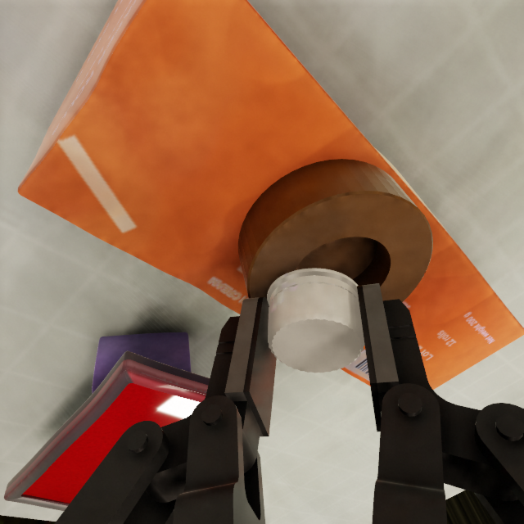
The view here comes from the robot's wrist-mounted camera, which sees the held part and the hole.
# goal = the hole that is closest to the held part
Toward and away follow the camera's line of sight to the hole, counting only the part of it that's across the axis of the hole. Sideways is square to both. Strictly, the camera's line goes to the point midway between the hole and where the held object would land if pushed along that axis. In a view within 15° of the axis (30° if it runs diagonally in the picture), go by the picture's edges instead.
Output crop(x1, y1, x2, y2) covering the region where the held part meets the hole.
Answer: crop(160, 120, 450, 410)
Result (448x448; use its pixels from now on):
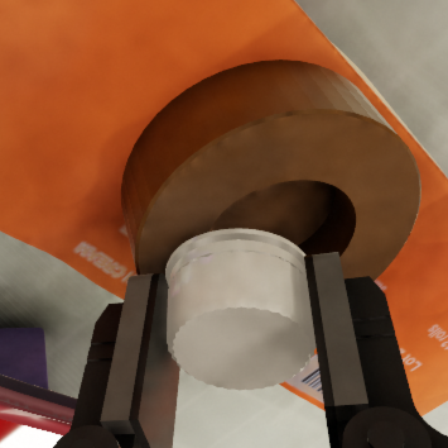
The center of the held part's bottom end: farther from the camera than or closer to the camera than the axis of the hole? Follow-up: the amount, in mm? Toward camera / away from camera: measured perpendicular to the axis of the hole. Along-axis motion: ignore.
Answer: 0.8 mm farther
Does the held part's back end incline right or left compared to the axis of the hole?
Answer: Left
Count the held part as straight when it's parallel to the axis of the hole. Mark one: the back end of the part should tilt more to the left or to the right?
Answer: right
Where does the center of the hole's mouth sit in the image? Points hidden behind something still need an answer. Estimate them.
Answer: [280, 239]
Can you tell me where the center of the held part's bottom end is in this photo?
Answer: [238, 279]
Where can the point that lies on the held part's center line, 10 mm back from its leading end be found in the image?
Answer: [238, 314]
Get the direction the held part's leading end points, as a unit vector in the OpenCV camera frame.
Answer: [0.08, -0.65, 0.75]
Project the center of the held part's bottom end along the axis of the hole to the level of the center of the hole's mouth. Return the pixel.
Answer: [232, 263]
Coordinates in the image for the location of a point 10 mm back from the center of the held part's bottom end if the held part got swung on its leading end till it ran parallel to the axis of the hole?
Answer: [252, 314]
